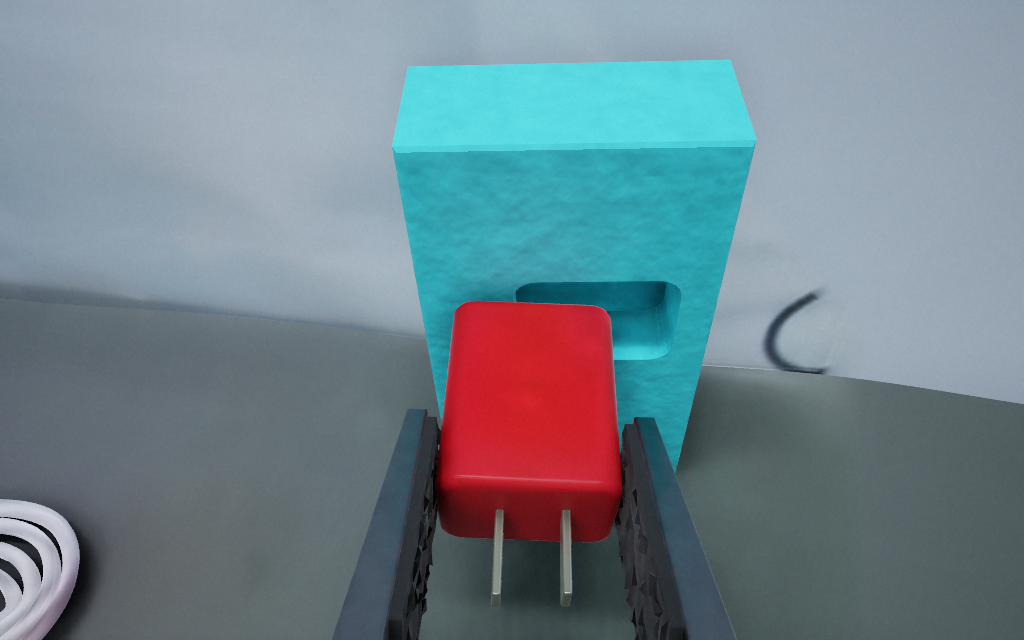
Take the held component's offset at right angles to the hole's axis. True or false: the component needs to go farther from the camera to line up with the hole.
False
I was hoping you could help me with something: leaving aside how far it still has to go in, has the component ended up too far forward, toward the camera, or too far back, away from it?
back
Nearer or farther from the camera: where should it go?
nearer
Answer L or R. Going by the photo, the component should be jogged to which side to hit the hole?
R
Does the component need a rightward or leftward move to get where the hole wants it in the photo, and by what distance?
Rightward, 15.2 mm
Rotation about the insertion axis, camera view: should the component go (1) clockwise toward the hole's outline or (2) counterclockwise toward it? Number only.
2
